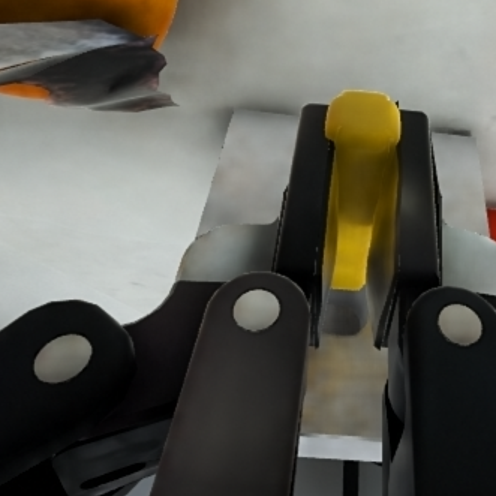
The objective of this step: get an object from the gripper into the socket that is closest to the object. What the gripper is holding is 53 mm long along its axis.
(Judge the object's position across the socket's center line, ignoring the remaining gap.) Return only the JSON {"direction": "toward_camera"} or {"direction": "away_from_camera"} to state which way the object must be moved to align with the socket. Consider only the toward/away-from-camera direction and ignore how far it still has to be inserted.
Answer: {"direction": "toward_camera"}
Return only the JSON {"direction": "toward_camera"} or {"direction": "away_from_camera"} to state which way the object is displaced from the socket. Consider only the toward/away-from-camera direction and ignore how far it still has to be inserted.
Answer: {"direction": "away_from_camera"}
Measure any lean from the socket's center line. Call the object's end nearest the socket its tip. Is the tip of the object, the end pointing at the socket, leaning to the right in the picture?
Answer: Yes
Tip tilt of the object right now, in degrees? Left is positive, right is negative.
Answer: -1.5°
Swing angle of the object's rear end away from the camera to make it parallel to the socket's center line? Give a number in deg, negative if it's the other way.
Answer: 0.4
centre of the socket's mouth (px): (339, 304)
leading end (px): (344, 268)
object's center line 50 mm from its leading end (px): (365, 122)
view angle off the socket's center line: 25.3°
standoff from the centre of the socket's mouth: 8.6 mm
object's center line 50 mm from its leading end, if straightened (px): (373, 122)
